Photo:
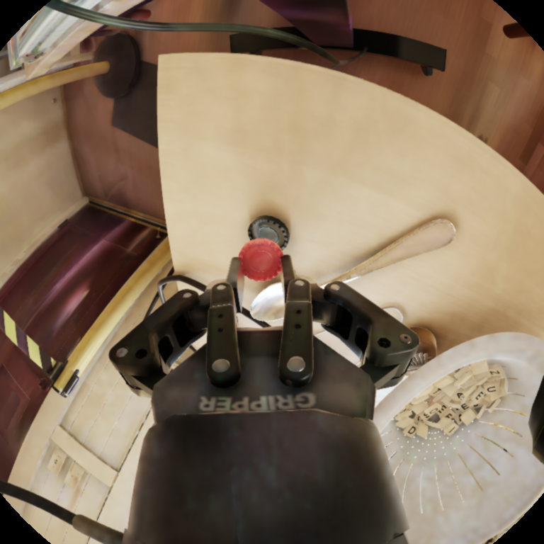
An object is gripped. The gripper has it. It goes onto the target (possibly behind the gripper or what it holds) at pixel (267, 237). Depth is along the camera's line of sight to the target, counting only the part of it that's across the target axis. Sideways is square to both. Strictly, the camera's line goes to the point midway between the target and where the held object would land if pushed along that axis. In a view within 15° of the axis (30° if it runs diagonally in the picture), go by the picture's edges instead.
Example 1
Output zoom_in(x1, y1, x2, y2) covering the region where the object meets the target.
zoom_in(210, 190, 310, 290)
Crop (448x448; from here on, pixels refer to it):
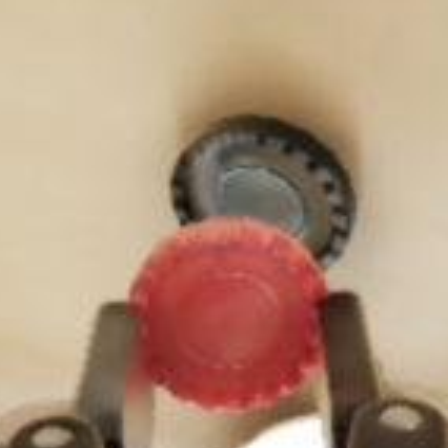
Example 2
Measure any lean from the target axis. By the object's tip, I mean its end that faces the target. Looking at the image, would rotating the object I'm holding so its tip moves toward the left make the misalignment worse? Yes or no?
Yes
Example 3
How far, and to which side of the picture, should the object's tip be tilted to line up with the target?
13° to the right
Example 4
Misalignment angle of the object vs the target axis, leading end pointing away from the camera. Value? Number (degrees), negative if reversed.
24
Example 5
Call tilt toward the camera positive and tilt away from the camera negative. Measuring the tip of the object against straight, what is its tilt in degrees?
-24°
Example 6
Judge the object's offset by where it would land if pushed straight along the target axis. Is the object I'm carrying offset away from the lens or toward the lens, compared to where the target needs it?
It's offset away from the lens.
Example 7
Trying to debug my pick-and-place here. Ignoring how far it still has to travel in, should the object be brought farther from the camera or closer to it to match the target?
Closer
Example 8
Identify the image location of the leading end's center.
[228, 309]
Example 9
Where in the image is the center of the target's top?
[257, 212]
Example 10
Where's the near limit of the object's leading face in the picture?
[265, 220]
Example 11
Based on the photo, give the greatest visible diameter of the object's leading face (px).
201 px
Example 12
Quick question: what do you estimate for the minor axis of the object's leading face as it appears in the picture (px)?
180 px
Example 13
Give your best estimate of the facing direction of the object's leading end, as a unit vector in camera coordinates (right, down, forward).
[-0.06, -0.50, 0.87]
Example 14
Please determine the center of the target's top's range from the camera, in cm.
18.0 cm
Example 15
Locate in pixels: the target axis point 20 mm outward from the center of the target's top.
[215, 288]
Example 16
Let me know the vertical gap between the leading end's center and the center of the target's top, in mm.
18.5 mm
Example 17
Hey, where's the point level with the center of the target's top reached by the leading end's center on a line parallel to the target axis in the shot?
[265, 238]
